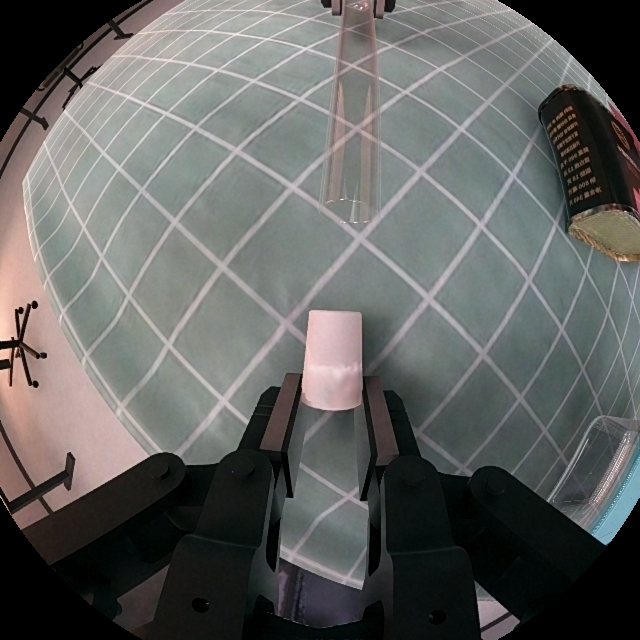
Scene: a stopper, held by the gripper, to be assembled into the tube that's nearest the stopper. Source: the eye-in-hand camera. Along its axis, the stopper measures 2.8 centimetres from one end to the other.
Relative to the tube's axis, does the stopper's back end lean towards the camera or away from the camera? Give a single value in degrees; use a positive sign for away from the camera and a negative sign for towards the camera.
0
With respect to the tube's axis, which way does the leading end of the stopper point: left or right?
left
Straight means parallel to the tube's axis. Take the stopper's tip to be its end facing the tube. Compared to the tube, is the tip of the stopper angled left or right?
Left.
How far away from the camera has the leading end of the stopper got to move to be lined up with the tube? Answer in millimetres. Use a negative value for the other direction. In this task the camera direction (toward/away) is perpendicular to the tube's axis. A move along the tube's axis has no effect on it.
-0.3
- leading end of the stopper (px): x=335, y=311
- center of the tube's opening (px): x=349, y=214
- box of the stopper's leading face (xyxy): [309, 310, 361, 312]
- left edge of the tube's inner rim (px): x=320, y=212
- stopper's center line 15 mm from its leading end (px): x=333, y=359
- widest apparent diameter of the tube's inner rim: 57 px
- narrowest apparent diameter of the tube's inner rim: 21 px
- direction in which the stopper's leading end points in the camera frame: [0.04, -1.00, -0.02]
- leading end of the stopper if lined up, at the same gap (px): x=341, y=311
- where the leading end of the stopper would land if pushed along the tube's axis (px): x=343, y=213
